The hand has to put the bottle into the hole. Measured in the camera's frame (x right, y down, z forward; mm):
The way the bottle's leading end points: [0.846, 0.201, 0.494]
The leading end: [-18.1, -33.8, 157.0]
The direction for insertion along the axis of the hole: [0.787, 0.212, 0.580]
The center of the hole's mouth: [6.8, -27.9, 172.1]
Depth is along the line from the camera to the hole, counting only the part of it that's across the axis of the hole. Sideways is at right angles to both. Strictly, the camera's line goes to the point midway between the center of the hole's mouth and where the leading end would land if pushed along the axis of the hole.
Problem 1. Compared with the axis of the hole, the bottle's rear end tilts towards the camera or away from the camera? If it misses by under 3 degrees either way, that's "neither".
away

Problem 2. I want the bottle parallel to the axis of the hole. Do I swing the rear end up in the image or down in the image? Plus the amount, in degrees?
3 degrees up

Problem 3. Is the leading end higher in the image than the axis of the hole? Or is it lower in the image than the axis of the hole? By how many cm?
0.13 cm lower

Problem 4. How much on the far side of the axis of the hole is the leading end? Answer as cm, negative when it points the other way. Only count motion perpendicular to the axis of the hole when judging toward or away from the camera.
0.22
